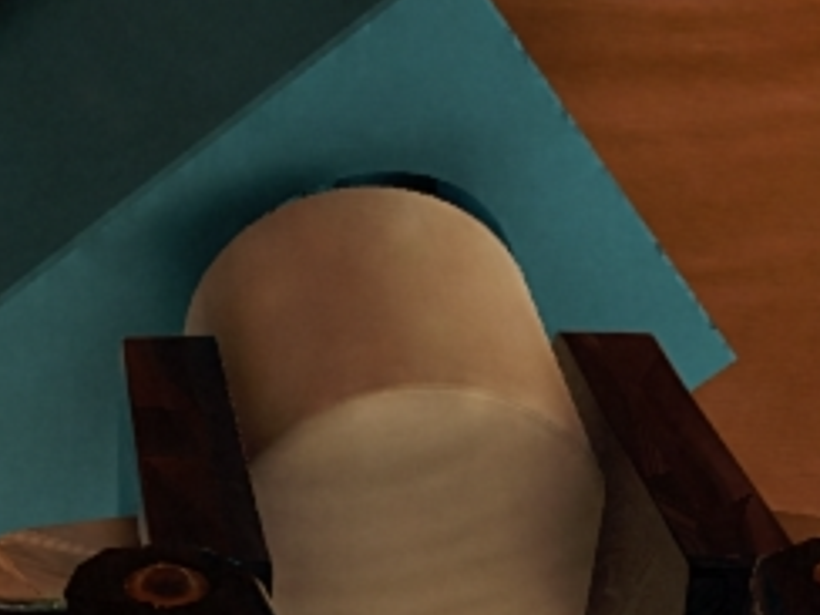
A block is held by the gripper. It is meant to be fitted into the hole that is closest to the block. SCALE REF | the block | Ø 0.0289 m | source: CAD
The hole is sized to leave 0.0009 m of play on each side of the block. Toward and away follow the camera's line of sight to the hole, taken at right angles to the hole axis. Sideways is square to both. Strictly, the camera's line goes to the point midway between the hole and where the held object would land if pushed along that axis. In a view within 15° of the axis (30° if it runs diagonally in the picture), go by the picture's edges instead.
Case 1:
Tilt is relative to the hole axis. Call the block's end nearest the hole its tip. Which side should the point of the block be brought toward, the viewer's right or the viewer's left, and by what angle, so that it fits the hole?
The viewer's left, 9.1°

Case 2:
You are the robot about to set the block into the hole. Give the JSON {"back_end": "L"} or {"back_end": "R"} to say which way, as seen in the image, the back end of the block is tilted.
{"back_end": "L"}

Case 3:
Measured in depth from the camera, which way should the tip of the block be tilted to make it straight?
Toward the camera

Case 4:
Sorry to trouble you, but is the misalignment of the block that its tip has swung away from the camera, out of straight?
Yes

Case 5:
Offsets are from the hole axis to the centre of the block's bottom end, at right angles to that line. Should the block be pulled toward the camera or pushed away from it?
pushed
